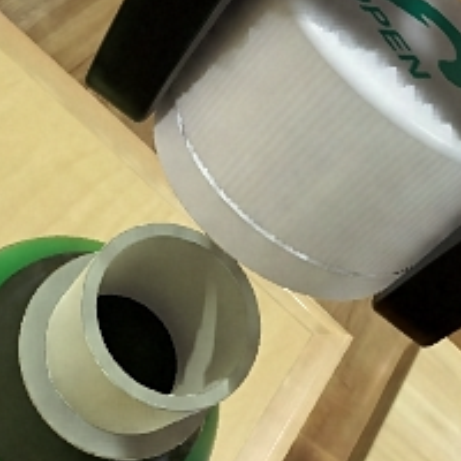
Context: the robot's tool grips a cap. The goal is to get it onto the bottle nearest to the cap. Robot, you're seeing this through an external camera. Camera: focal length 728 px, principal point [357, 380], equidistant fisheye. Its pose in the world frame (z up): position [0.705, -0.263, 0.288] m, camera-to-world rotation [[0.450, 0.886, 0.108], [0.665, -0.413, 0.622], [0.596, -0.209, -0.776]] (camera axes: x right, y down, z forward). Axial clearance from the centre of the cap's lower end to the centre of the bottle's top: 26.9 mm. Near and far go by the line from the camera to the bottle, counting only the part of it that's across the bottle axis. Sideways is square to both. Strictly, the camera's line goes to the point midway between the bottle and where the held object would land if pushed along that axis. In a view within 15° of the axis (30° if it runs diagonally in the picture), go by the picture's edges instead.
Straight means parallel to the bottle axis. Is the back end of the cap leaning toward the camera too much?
No
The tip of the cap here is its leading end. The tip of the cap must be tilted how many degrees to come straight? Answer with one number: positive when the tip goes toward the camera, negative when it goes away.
-10°
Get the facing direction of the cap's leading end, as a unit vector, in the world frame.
[0.17, -0.14, -0.98]
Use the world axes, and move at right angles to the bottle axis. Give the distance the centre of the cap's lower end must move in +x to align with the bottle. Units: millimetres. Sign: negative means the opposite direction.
6.0
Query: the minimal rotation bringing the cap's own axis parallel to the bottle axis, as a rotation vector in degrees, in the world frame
[8, 10, 0]
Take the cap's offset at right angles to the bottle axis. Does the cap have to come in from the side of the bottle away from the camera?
Yes
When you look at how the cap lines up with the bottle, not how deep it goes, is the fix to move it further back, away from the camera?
No
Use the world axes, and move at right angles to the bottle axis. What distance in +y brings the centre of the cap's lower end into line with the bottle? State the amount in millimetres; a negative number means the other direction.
-4.4
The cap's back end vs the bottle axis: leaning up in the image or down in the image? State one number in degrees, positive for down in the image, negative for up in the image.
-8
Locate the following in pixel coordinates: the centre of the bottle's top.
[175, 313]
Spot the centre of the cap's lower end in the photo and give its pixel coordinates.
[291, 170]
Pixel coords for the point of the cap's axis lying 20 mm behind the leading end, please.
[419, 35]
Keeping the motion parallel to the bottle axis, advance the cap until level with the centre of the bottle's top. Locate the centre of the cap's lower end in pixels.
[182, 260]
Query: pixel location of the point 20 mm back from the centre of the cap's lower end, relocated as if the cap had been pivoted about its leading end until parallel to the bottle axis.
[421, 69]
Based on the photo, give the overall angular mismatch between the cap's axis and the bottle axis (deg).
13°
